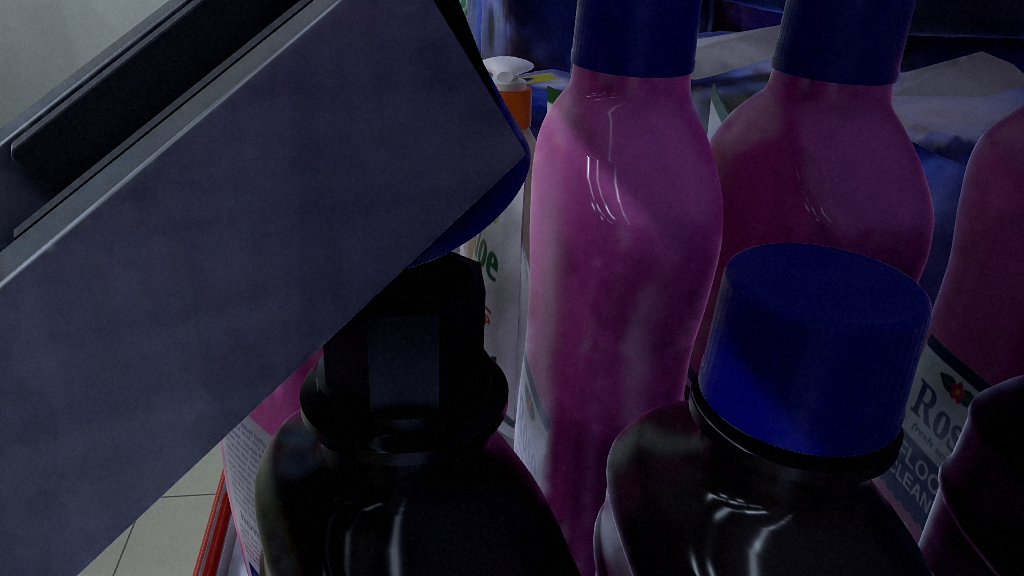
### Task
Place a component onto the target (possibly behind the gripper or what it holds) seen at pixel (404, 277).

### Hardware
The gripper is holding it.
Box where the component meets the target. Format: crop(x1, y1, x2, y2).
crop(300, 60, 630, 390)
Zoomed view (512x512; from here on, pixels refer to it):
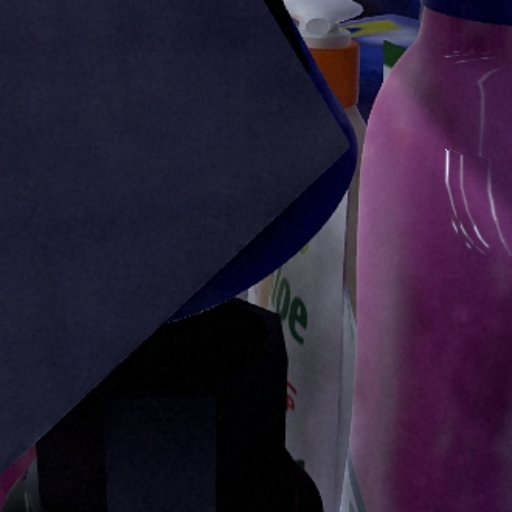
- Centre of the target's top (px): (162, 337)
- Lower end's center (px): (203, 206)
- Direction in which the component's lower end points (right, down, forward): [0.40, 0.67, 0.63]
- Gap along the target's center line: 11.5 mm
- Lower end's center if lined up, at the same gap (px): (160, 212)

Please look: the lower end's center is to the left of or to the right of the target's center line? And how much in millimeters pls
Right, 3.6 mm

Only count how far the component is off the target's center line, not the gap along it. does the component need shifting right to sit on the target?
no

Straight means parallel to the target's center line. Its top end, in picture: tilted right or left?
left

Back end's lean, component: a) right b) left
b

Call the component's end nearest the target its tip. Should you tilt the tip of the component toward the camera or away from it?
toward

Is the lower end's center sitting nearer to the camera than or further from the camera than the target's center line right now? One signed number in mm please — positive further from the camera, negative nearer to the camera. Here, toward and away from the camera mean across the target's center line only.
1.5
